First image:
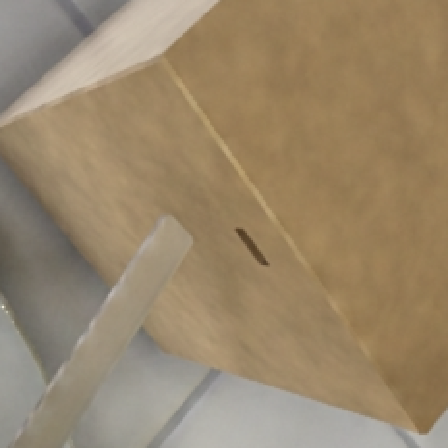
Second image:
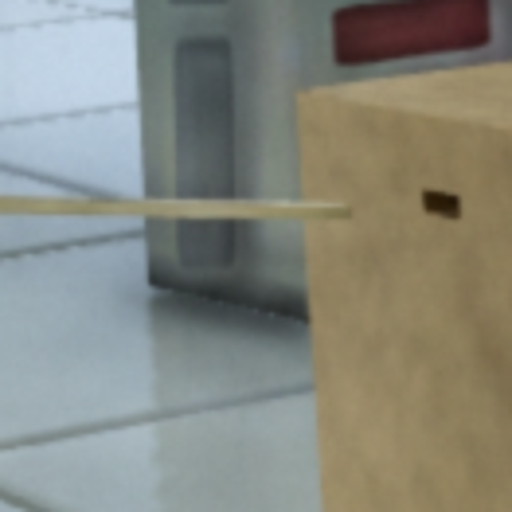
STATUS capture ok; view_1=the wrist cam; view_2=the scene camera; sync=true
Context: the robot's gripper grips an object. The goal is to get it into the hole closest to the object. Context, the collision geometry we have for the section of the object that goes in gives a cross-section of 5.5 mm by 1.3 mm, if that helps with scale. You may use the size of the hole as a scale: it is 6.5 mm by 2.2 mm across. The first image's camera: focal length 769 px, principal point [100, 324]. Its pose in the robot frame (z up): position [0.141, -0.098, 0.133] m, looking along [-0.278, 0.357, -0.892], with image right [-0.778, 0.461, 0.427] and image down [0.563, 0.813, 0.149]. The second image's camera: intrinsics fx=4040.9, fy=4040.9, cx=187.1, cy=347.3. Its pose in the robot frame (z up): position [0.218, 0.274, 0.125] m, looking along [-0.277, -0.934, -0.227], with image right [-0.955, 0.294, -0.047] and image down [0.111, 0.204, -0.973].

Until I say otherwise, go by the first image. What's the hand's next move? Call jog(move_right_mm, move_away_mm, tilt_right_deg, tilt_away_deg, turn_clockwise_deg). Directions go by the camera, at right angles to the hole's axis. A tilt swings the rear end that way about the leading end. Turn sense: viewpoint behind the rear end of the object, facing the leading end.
jog(8.2, 2.7, -10, 6, 1)

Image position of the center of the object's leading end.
[179, 227]

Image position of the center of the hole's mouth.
[252, 247]

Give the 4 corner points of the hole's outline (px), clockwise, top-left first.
[233, 228], [243, 228], [270, 266], [260, 265]

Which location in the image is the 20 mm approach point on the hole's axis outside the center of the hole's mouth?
[145, 358]

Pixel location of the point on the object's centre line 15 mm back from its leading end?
[114, 324]

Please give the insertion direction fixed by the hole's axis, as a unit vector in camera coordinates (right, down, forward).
[0.69, -0.70, 0.21]

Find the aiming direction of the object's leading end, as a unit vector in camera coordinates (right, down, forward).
[0.53, -0.79, 0.31]

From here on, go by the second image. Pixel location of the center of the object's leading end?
[338, 211]

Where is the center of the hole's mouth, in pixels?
[441, 204]

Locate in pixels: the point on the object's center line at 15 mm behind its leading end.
[204, 208]

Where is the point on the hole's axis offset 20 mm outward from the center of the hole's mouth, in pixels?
[246, 233]

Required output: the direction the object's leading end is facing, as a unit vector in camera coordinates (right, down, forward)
[0.82, 0.00, 0.57]

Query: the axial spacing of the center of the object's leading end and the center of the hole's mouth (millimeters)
5.9

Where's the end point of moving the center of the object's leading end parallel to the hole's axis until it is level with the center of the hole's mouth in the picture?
[394, 203]

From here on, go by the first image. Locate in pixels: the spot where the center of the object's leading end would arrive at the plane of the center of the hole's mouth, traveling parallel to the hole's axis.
[210, 195]
